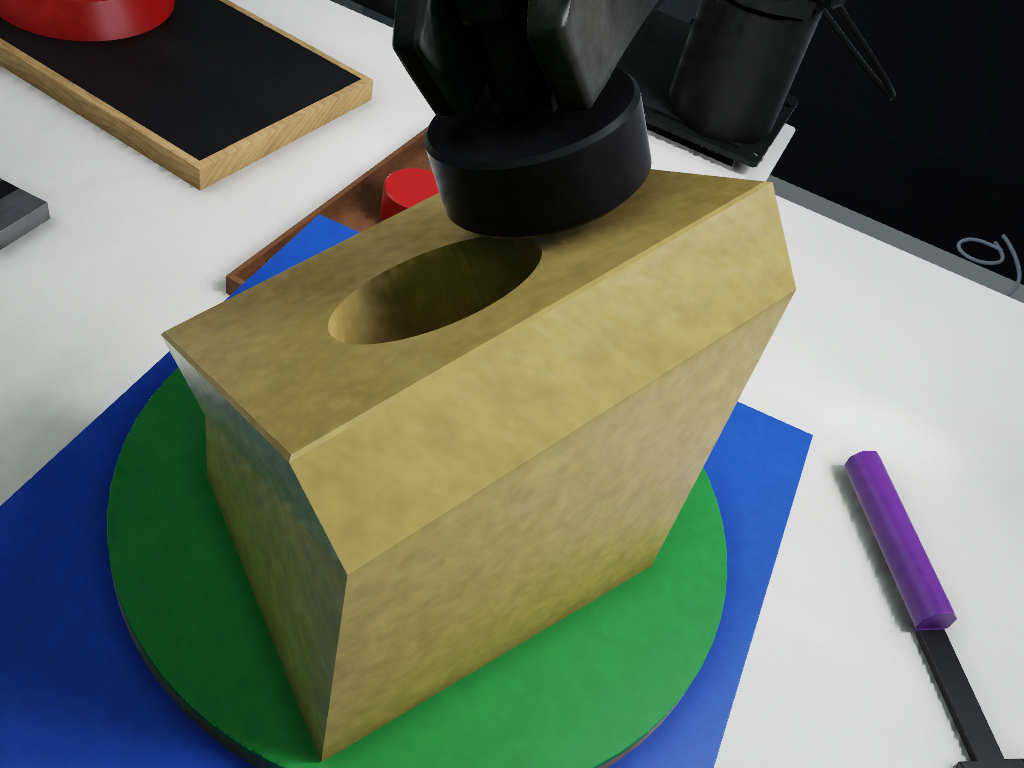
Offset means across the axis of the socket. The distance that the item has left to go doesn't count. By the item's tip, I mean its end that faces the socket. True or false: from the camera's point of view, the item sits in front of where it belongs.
False
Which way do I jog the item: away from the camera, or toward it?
toward
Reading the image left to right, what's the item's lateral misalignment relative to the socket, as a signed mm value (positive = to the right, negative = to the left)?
+27.3 mm
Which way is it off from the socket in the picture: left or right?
Right
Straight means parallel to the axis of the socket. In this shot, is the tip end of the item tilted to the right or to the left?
It's tilted to the left.
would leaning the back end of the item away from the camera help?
yes
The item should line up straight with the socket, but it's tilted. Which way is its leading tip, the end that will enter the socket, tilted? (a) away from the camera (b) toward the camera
a
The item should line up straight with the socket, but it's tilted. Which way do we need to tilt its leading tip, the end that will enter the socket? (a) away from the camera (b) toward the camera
b
